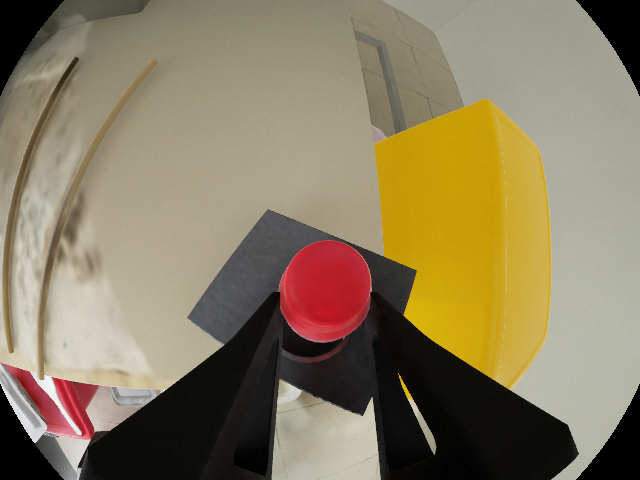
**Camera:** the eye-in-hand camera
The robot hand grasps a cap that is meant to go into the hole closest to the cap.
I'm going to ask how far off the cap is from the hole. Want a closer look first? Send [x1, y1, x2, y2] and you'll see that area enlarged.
[260, 240, 430, 410]
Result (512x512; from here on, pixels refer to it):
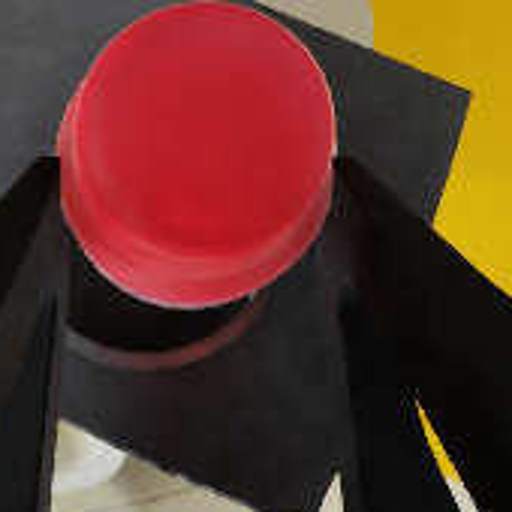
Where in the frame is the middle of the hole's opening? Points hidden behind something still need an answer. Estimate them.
(148, 226)
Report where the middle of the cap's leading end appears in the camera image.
(190, 183)
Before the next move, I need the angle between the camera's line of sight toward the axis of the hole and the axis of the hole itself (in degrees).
16.6 degrees
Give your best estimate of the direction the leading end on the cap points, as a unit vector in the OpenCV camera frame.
[-0.03, 0.45, 0.89]
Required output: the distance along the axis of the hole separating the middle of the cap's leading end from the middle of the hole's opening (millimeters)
3.8 mm
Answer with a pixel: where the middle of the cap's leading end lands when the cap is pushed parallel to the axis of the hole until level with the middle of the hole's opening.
(189, 192)
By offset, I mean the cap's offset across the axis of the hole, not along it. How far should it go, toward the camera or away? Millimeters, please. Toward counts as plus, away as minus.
+5.3 mm
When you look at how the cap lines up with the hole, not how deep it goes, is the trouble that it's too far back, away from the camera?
Yes
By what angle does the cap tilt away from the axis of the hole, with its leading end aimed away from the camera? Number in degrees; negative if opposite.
+7.9
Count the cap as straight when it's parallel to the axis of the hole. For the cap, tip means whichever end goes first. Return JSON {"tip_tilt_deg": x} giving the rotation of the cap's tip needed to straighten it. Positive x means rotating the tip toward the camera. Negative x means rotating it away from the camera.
{"tip_tilt_deg": 7.9}
